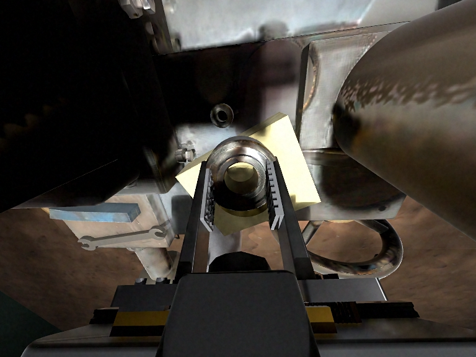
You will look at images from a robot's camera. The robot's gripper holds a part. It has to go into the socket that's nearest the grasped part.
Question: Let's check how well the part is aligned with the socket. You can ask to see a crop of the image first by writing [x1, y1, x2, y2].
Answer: [100, 60, 350, 310]
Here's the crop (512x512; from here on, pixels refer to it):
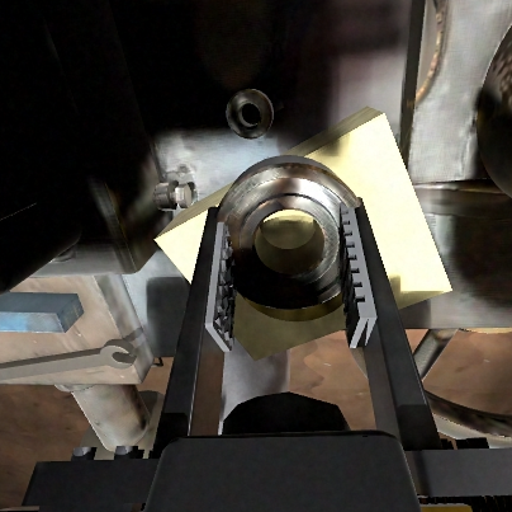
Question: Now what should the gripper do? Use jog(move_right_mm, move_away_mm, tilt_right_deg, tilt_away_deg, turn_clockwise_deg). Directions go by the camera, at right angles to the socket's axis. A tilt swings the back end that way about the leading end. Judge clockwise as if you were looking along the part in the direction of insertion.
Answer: jog(3.9, 25.1, -4, 6, 0)
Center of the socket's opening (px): (294, 273)
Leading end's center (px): (288, 222)
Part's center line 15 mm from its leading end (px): (289, 236)
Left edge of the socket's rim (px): (231, 269)
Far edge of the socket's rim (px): (290, 321)
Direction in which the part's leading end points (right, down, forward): [-0.01, -0.37, 0.93]
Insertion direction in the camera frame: [0.06, -0.47, 0.88]
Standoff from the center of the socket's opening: 3 mm
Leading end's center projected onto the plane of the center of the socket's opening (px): (288, 219)
